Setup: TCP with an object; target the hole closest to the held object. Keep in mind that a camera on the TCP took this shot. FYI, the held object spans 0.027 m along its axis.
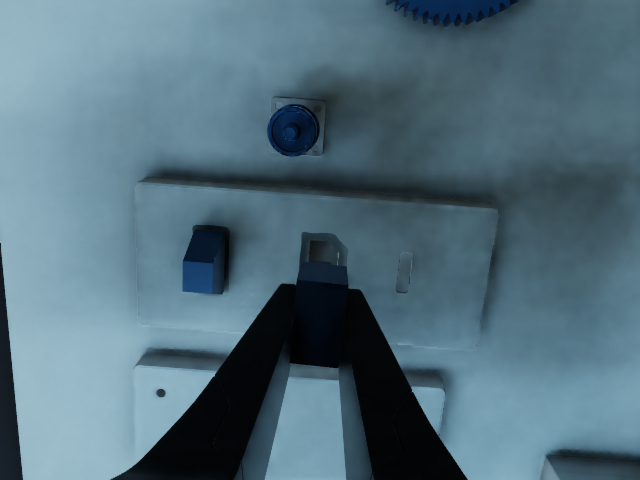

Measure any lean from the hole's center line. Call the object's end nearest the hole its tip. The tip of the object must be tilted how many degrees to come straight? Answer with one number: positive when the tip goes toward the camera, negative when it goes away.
+3°

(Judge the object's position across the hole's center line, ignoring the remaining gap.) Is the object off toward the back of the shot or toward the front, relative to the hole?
Toward the front
